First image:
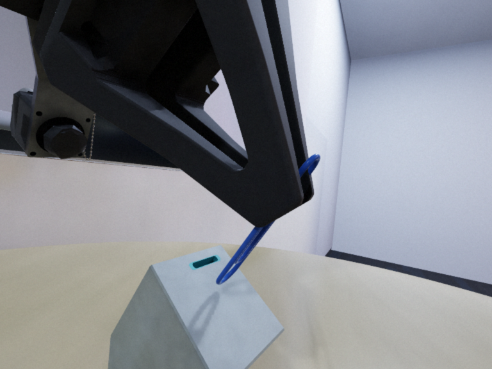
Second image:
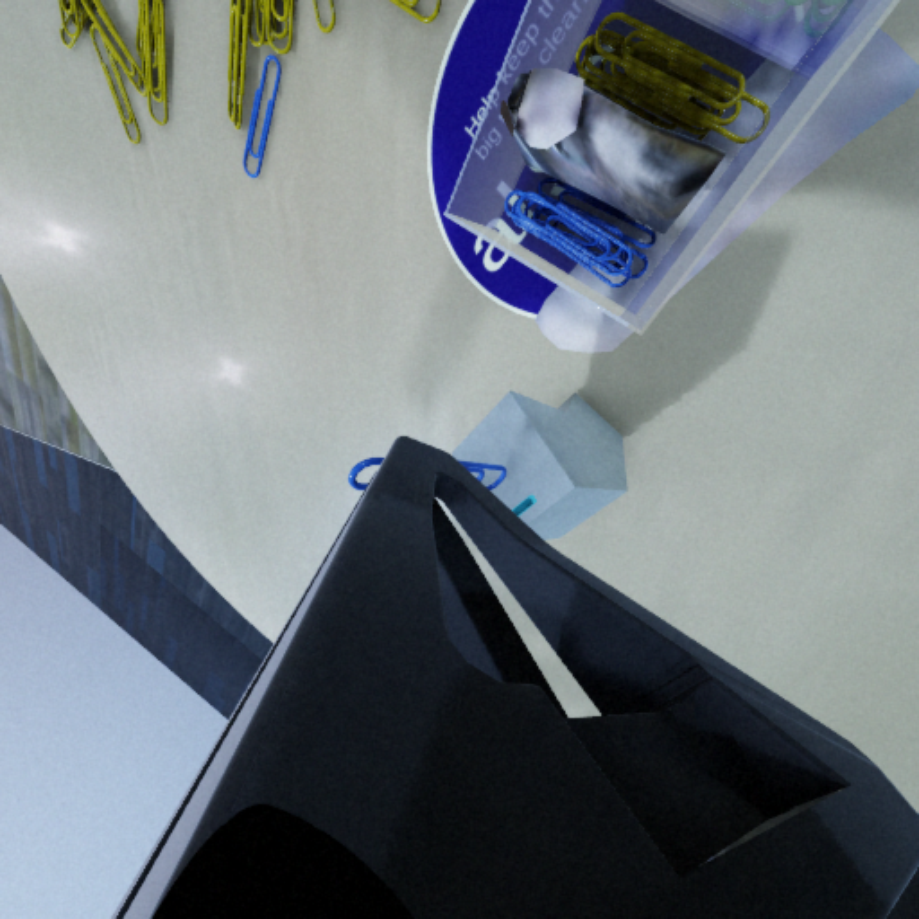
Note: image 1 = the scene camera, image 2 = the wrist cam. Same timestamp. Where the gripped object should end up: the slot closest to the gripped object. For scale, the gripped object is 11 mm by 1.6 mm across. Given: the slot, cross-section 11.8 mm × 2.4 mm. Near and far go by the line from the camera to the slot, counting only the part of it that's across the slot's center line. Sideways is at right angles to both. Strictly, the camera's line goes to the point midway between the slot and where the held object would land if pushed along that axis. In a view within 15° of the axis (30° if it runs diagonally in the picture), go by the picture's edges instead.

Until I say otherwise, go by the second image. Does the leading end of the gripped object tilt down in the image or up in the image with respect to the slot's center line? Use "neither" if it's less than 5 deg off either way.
neither
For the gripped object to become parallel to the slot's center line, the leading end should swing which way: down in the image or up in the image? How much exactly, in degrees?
Down, 0.6 deg
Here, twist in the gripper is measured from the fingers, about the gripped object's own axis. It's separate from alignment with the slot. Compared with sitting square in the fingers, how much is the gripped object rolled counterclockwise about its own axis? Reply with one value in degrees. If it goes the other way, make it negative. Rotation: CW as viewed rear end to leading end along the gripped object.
-1.3
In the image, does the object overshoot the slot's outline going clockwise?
No.
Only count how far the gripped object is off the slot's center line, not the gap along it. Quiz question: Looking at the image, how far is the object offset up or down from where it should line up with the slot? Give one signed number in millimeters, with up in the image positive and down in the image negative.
+9.1 mm
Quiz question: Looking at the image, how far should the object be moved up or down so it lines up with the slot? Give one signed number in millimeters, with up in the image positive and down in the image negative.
-9.1 mm
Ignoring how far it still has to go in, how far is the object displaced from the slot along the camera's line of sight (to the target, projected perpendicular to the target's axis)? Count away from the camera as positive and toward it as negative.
+4.3 mm
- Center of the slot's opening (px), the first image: [205, 261]
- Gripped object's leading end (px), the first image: [221, 281]
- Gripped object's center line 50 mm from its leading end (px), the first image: [316, 155]
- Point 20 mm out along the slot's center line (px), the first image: [233, 221]
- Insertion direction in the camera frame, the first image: [-0.52, 0.77, 0.37]
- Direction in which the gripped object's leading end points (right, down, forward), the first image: [-0.51, 0.78, 0.36]
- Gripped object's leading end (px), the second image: [501, 479]
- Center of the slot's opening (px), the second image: [518, 510]
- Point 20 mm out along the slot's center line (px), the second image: [474, 511]
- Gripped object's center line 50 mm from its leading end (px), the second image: [353, 470]
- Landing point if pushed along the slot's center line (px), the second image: [506, 480]
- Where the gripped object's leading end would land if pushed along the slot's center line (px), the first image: [217, 286]
